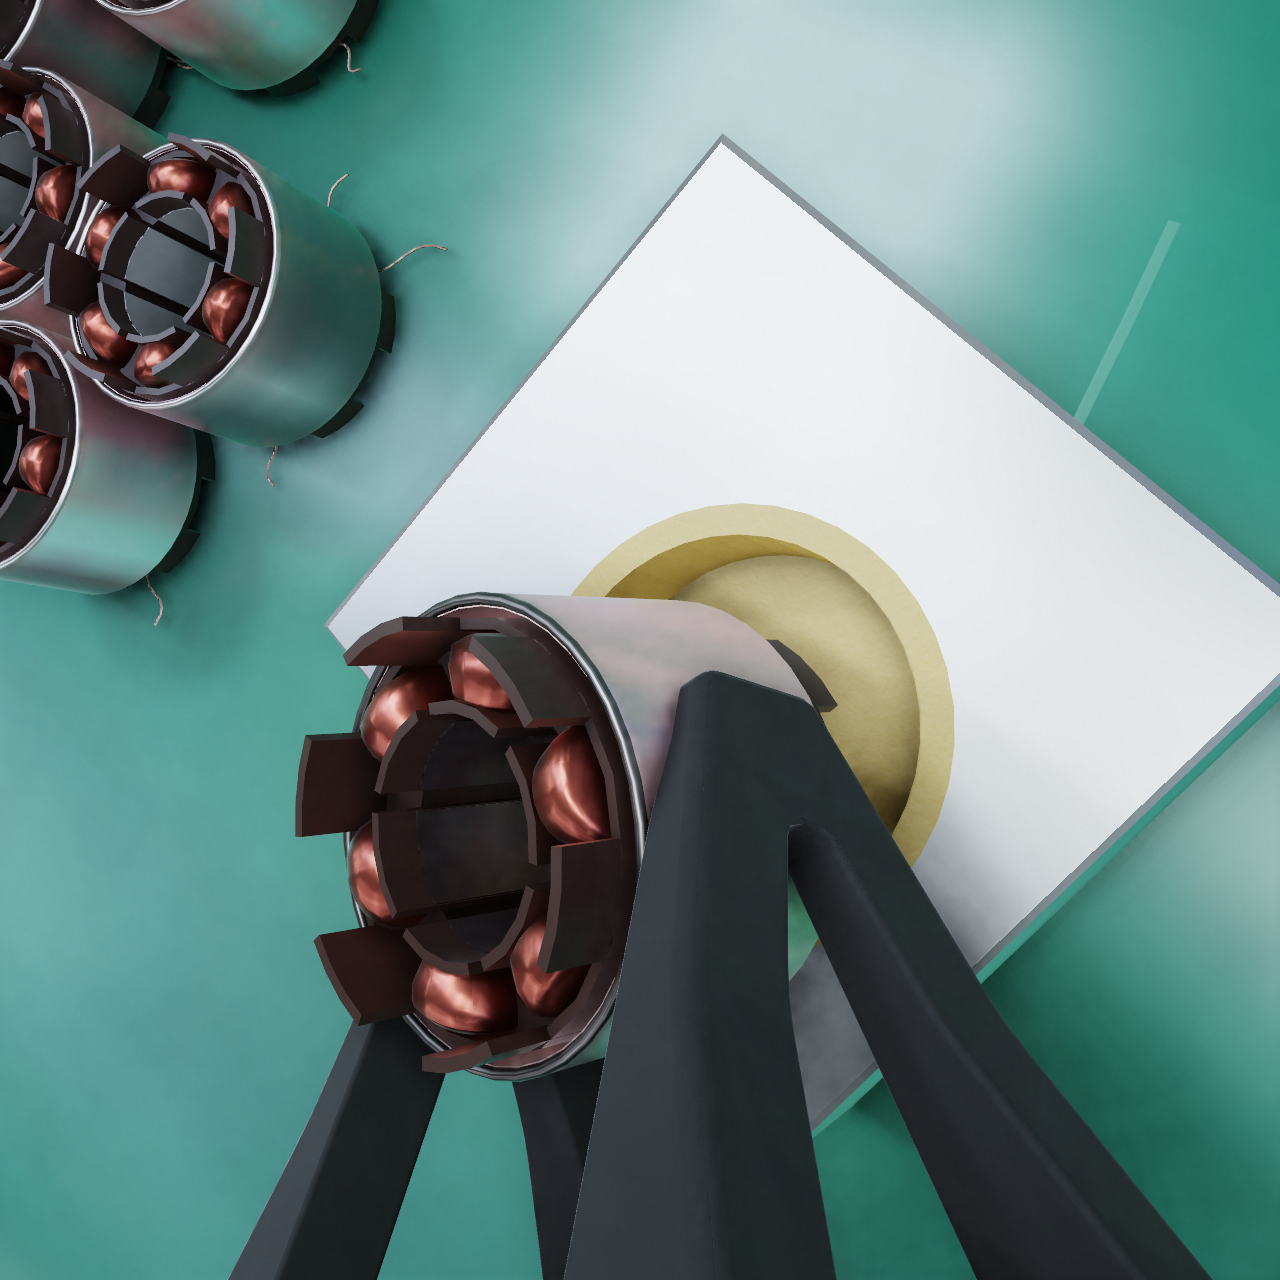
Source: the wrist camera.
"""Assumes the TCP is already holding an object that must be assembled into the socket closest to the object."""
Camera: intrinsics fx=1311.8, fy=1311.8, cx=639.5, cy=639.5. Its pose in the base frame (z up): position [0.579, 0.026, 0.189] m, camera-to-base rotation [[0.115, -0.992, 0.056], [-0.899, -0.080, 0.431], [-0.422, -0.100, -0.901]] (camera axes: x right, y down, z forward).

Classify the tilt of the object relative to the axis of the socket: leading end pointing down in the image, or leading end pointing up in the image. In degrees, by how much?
up, 5 degrees
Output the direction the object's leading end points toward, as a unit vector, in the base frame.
[0.11, -0.33, -0.94]
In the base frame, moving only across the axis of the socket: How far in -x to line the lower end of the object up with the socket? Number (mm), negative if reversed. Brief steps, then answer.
Move down in the image ≈ -8.9 mm, along [-1.00, -0.08, 0.00]
Move away from the camera ≈ 5.0 mm, along [-0.08, 1.00, 0.00]
x: -8.9 × -1.0 + 5.0 × -0.08 = 8.5 mm
=> -8.5
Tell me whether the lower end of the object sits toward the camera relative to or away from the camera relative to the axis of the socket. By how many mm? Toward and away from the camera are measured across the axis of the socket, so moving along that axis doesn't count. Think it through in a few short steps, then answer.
Leading end at (716, 804), socket at (725, 728)
Gap along the axis ≈ 14.5 mm
Pushed straight in, it lands at (760, 802)
Its miss has a component of 37.9 px toward the camera
Scale that way ≈ 7.64 px/mm
Offset = 37.9 / 7.64 = 5.0 mm
=> toward, 5.0 mm
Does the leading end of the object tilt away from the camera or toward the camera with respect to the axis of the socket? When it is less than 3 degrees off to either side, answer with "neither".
toward
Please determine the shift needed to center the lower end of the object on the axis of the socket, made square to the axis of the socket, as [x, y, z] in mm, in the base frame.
[8.5, 5.7, 0.0]
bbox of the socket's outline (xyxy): [553, 536, 919, 927]
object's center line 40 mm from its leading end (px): (421, 839)
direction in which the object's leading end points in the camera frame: [0.71, 0.01, 0.71]
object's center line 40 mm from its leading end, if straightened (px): (541, 810)
